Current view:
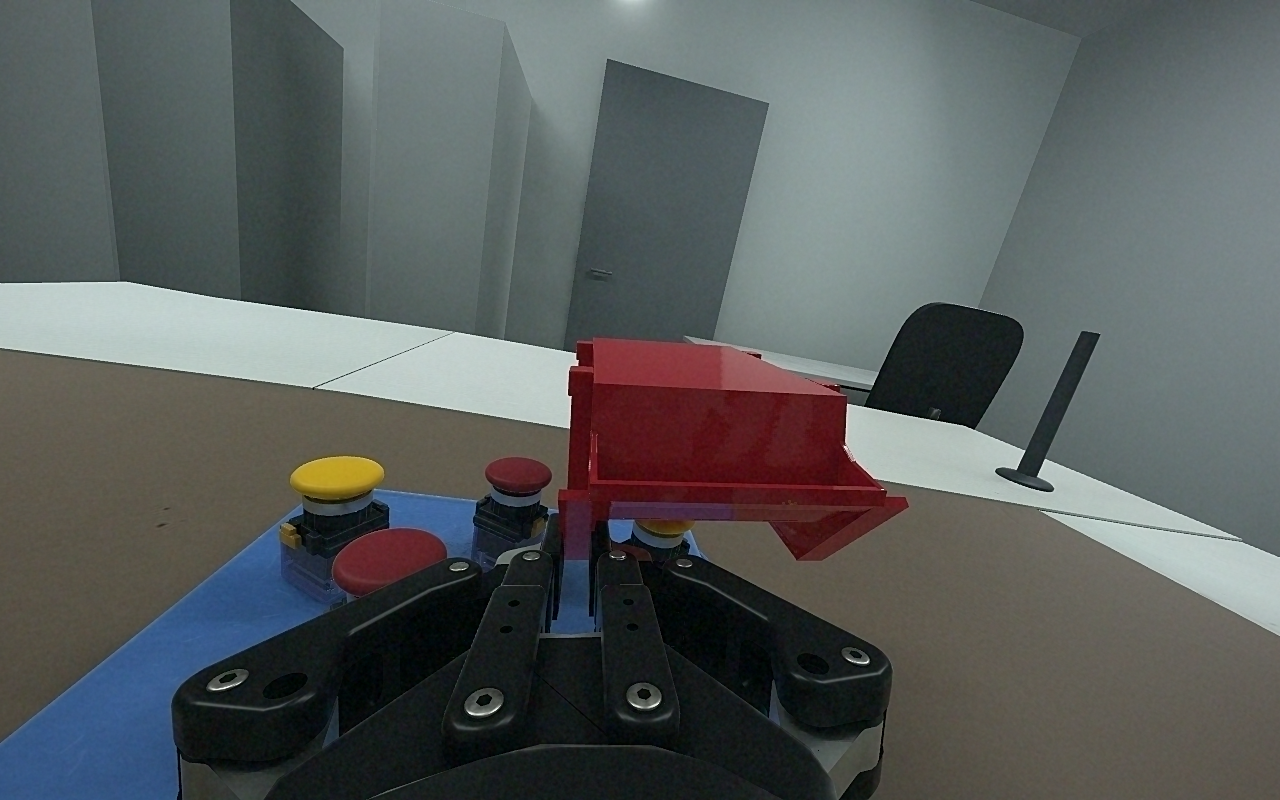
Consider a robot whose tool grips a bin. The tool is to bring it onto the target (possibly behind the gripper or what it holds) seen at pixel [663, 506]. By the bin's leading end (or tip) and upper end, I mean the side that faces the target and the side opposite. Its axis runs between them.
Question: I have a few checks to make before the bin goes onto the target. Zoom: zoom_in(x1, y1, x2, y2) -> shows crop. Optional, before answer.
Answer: zoom_in(490, 330, 820, 660)
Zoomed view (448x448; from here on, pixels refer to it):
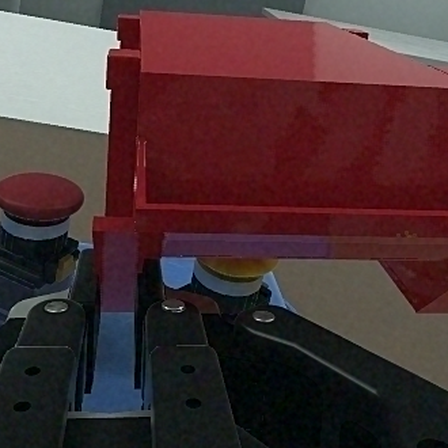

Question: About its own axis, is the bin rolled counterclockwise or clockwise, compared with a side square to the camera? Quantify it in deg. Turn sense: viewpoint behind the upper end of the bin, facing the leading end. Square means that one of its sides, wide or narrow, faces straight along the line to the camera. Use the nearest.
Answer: counterclockwise, 12°

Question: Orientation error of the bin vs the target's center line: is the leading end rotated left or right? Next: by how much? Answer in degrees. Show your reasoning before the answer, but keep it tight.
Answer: Leading end at (242, 212)
50 mm back along its center line: (253, 97)
If it were straight, that would be at (268, 100)
The difference has a component of 14.9 px left
At about 2.51 px/mm, that's 14.9 / 2.51 = 5.9 mm
Its upper end leans asin(5.9 / 50) = 7° that way, so its leading end points right
Answer: right, 7°

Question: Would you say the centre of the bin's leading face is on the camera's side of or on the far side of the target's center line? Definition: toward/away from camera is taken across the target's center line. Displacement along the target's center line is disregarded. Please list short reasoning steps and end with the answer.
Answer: Leading end at (242, 212), target at (235, 239)
Gap along the axis ≈ 13.7 mm
Pushed straight on, it lands at (235, 241)
Its miss has a component of 2.4 px towards the camera
Scale that way ≈ 1.1 px/mm
Offset = 2.4 / 1.1 = 2.2 mm
Answer: camera's side

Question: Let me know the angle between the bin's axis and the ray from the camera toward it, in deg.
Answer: 65°

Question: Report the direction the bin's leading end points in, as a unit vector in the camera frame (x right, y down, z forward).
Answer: [-0.08, 0.97, 0.24]

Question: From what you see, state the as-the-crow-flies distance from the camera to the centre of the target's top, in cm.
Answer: 26.2 cm

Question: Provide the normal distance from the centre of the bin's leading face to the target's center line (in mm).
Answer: 2.2 mm
